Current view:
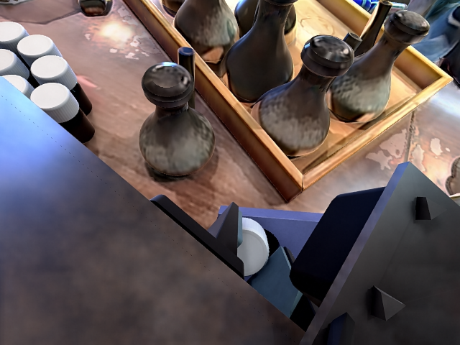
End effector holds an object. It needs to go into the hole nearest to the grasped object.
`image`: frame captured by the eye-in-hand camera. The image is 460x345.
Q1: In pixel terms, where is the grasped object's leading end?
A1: (242, 240)

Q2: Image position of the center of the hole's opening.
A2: (254, 250)

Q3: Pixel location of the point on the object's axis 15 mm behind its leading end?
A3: (242, 252)

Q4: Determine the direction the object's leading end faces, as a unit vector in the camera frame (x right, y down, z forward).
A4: [0.05, -0.10, 0.99]

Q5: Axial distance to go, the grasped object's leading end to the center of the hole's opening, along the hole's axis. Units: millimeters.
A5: 6.2 mm

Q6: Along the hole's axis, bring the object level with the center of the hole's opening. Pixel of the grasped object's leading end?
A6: (243, 235)

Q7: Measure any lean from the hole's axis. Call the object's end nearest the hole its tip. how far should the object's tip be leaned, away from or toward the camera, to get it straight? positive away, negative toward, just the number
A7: -5.1°

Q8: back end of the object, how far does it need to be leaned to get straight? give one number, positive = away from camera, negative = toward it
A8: +5.1°

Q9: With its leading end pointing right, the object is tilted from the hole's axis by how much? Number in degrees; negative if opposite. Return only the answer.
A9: -1.5

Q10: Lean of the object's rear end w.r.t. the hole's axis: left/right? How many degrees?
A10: Right, 1.5°

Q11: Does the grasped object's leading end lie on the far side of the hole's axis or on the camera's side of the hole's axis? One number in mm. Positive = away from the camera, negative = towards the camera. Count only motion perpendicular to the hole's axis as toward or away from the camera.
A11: -9.9

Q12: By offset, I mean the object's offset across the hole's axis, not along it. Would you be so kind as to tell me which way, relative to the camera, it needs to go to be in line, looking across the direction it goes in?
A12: Away from the camera
